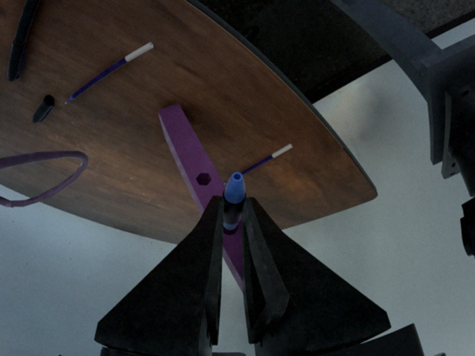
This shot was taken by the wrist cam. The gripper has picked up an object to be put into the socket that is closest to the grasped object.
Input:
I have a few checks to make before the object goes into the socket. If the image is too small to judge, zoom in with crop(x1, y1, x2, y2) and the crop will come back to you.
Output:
crop(190, 170, 290, 270)
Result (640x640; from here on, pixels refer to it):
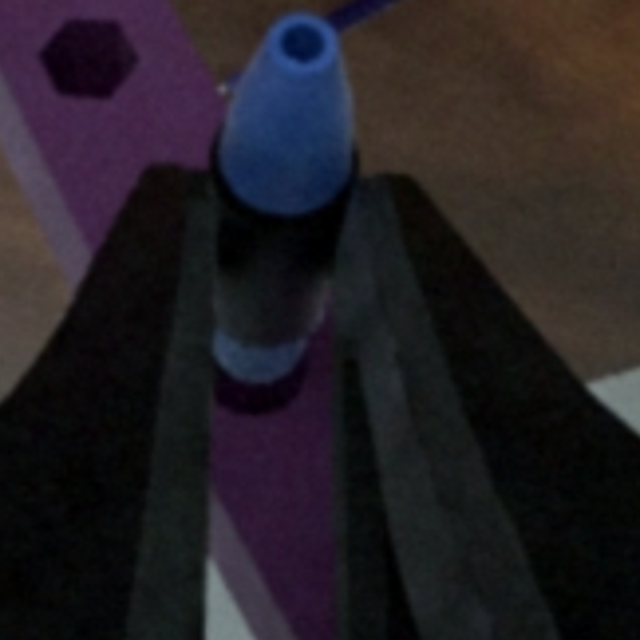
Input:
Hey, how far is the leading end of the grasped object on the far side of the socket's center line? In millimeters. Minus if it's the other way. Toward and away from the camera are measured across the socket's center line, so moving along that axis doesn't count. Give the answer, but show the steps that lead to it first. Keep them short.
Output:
Leading end at [257, 339], socket at [251, 360]
Gap along the axis ≈ 12.9 mm
Pushed straight in, it lands at [252, 379]
Its miss has a component of 18.6 px toward the camera
Scale that way ≈ 9.25 px/mm
Offset = 18.6 / 9.25 = 2.0 mm
Answer: -2.0
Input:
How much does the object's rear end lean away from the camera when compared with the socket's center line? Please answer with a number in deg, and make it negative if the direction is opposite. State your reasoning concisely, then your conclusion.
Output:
If it were straight, the object would be seen about 19° from end-on
It's seen about 19° from end-on
Its rear end leans 19 - 19 = 0°
Answer: 0
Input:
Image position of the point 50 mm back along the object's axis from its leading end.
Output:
[297, 75]
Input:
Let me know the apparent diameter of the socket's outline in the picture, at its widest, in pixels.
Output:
115 px
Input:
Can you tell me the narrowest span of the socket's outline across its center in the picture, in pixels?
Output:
107 px
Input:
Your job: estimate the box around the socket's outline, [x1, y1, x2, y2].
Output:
[194, 307, 309, 415]
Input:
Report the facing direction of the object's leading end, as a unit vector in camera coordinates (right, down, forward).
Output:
[-0.08, 0.51, 0.86]
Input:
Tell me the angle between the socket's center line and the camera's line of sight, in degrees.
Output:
18°
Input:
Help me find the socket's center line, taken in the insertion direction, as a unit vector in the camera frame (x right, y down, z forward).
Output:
[-0.07, 0.50, 0.86]
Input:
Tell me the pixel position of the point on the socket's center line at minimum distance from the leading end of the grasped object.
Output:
[257, 319]
